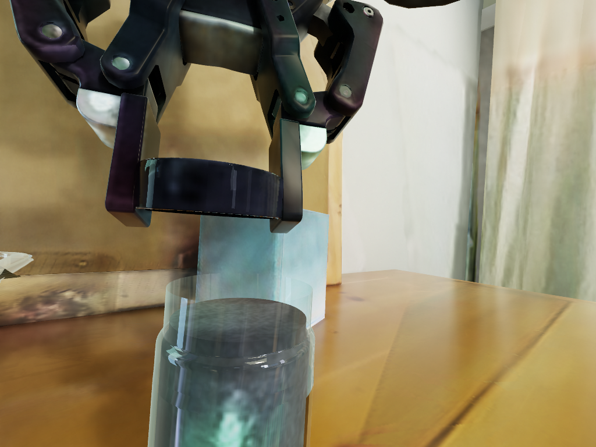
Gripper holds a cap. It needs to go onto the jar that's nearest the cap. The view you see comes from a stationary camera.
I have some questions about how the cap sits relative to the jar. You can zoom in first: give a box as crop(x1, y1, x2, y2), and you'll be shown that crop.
crop(40, 90, 380, 430)
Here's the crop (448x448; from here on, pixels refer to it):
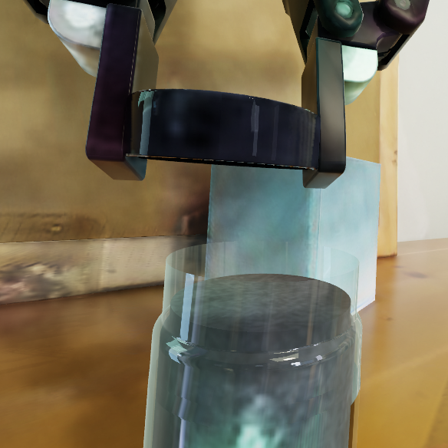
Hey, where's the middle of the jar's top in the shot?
[265, 295]
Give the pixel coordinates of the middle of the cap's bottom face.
[227, 163]
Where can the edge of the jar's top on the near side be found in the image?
[270, 332]
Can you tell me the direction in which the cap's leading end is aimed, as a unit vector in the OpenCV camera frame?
[-0.06, 1.00, -0.01]
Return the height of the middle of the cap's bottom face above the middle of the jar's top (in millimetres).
28.0 mm
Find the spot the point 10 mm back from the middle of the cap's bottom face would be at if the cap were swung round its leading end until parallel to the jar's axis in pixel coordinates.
[230, 123]
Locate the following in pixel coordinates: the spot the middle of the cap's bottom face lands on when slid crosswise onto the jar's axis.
[274, 164]
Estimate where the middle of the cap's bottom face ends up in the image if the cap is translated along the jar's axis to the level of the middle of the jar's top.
[220, 278]
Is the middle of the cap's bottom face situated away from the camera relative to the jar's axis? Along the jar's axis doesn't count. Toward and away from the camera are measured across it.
yes
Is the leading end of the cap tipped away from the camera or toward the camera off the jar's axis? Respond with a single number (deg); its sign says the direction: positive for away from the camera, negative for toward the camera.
+1.0
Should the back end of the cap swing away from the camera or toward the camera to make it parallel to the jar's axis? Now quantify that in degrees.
away, 1.0 degrees
